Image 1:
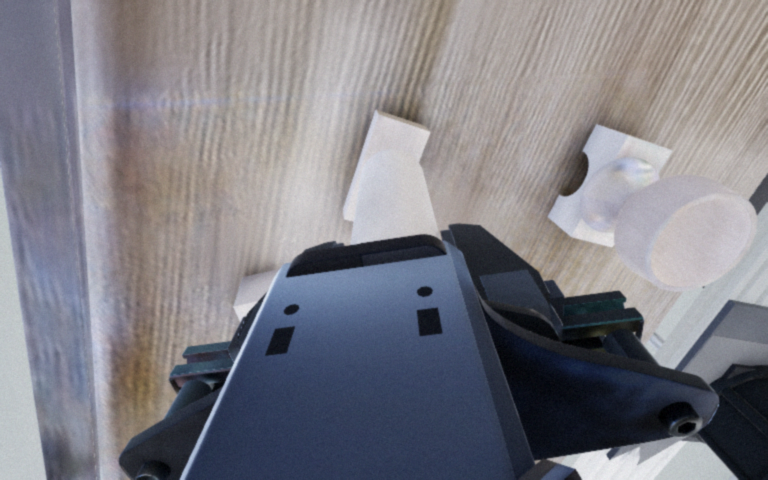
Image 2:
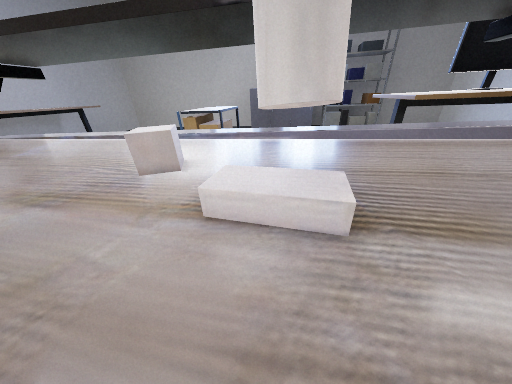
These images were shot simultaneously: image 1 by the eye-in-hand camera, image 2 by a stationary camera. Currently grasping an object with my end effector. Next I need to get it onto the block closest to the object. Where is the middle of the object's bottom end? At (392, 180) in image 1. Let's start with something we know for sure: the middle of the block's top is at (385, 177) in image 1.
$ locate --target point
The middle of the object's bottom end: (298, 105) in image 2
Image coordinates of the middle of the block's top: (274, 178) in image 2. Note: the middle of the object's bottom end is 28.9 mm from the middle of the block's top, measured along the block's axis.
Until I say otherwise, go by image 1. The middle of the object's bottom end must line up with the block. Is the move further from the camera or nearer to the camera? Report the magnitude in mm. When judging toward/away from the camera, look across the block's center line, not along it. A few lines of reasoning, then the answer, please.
Image 1: leading end at (392, 180), block at (385, 177)
Image 2: leading end at (298, 105), block at (274, 178)
Let g be the gap along the axis, d the offset away from image 1's camera, and s the offset to the right in image 1
s ≈ 2.6 mm
In image 1 it looks 2.2 mm out along the axis: 0.35 g + 0.94 d - 0.02 s = 2.2
In image 2 it looks 27.1 mm out along the axis: 0.92 g - 0.19 d - 0.35 s = 27.1
Solving: g = 28.7 mm, d = -8.3 mm
Final answer: Further, 8.3 mm
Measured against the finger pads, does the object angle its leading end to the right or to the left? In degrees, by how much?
0 degrees
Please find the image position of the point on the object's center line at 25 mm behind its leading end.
(393, 201)
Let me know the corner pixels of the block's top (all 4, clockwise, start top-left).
(378, 114), (431, 132), (391, 232), (343, 219)
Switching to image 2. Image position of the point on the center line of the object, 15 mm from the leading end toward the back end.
(299, 57)
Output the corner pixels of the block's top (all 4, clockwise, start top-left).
(196, 187), (225, 164), (344, 170), (357, 202)
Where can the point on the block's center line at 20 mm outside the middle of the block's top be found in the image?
(275, 131)
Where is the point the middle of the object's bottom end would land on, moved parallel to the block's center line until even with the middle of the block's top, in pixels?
(294, 177)
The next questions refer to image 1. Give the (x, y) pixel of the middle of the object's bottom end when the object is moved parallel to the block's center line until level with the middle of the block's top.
(385, 162)
